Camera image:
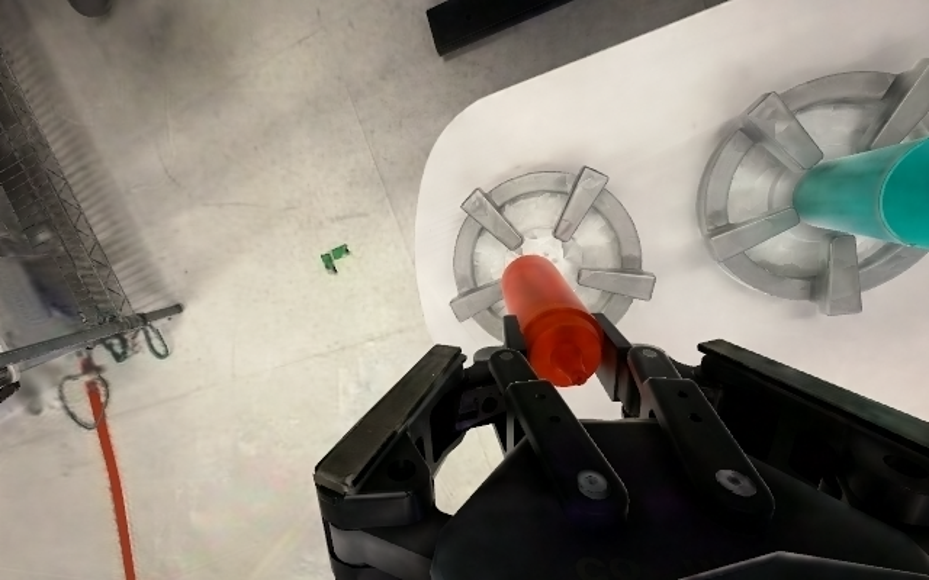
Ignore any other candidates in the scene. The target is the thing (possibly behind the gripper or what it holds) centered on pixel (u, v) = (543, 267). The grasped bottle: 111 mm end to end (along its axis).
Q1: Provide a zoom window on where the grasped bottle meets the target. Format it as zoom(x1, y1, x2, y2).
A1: zoom(420, 210, 640, 430)
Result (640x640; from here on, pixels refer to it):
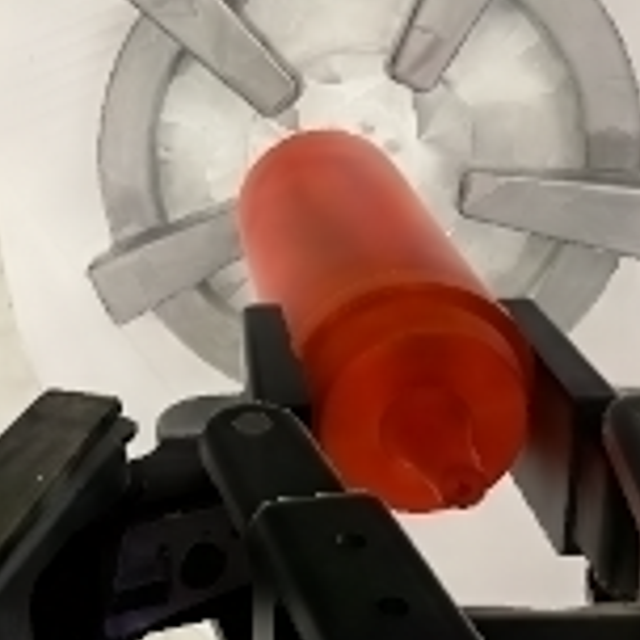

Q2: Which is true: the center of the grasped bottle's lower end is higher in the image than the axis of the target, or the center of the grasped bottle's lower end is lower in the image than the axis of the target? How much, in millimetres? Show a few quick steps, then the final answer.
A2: Leading end at [320, 209], target at [358, 166]
Gap along the axis ≈ 36.7 mm
Pushed straight on, it lands at [325, 178]
Its miss has a component of 13.2 px toward the bottom of the picture
Scale that way ≈ 4.02 px/mm
Offset = 13.2 / 4.02 = 3.3 mm
=> lower, 3.3 mm

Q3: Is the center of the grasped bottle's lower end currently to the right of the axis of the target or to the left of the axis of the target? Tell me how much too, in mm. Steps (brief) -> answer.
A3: Leading end at [320, 209], target at [358, 166]
Gap along the axis ≈ 36.7 mm
Pushed straight on, it lands at [325, 178]
Its miss has a component of 32.0 px to the left
Scale that way ≈ 4.16 px/mm
Offset = 32.0 / 4.16 = 7.7 mm
=> left, 7.7 mm

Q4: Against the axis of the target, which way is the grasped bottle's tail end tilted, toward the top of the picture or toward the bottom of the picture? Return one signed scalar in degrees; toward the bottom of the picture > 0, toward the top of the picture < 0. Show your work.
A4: Leading end at [320, 209]
50 mm back along its center line: [363, 292]
If it were straight, that would be at [310, 271]
The difference has a component of 19.6 px toward the bottom of the picture
At about 5.69 px/mm, that's 19.6 / 5.69 = 3.4 mm
Its tail end leans asin(3.4 / 50) = 4° that way, so its leading end points toward the top of the picture
=> +4

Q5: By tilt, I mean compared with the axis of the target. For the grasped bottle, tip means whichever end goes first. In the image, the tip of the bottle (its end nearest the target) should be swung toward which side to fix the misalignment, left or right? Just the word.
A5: right

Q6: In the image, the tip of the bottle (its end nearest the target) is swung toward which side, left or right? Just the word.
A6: left

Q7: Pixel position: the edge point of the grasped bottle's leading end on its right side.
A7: [404, 208]

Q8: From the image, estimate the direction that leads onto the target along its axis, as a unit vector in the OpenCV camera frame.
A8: [0.20, -0.23, 0.95]

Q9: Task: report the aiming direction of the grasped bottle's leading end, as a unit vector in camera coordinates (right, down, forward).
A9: [0.02, -0.30, 0.95]

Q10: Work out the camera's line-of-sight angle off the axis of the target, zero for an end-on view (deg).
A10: 10°
